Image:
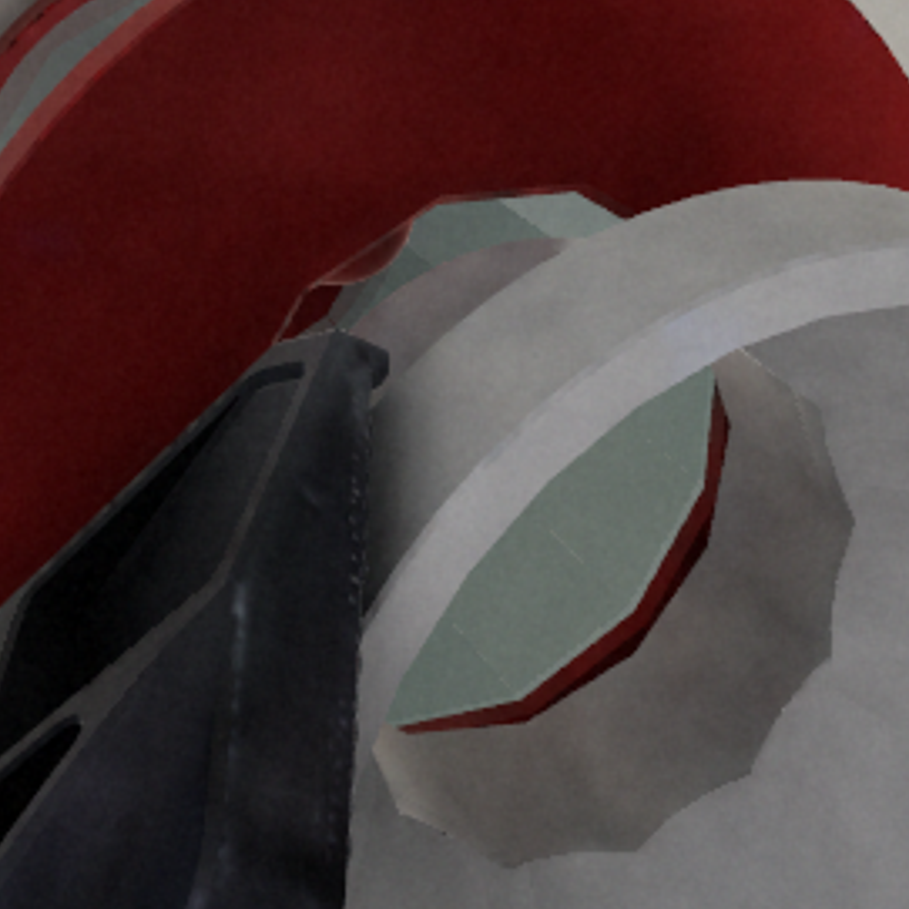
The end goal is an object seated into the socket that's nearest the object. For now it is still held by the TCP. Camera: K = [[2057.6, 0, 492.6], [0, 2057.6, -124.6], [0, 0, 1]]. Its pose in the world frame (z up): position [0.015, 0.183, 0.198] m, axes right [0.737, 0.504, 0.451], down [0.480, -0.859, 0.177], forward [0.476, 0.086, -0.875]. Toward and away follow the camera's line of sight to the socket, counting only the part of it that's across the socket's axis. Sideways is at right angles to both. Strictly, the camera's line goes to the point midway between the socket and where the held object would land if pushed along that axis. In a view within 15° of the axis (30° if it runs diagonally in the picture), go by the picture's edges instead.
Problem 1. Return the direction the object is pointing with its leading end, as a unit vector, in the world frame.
[0.02, 0.01, -1.00]

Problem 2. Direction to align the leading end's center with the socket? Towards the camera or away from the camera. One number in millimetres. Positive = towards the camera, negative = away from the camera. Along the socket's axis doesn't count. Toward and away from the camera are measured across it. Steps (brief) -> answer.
Leading end at x=509, y=494, socket at x=492, y=476
Gap along the axis ≈ 7.5 mm
Pushed straight in, it lands at x=462, y=449
Its miss has a component of 40.7 px towards the camera
Scale that way ≈ 11.02 px/mm
Offset = 40.7 / 11.02 = 3.7 mm
=> -3.7

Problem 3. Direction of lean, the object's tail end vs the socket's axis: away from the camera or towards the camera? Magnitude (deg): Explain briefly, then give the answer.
If it were straight, the object would be seen about 38° from end-on
It's seen about 37° from end-on
Its tail end leans 38 - 37 = 1° towards the camera, so its leading end points away from the camera
=> Towards, 1°

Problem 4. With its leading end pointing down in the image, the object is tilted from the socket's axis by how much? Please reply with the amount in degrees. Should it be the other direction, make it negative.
-1

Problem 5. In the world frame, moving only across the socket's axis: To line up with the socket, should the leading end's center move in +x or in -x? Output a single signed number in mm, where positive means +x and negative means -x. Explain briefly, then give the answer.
Move down in the image ≈ -0.1 mm, along [-0.26, -0.97, 0.00]
Move away from the camera ≈ 3.7 mm, along [0.97, -0.26, 0.00]
x: -0.1 × -0.26 + 3.7 × 0.97 = 3.6 mm
=> +3.6

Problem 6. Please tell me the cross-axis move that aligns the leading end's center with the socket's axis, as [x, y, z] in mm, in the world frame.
[3.6, -0.9, 0.0]
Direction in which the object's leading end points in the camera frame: [-0.43, -0.17, 0.89]
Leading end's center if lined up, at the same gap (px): x=540, y=522
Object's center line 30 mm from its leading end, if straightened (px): x=749, y=725
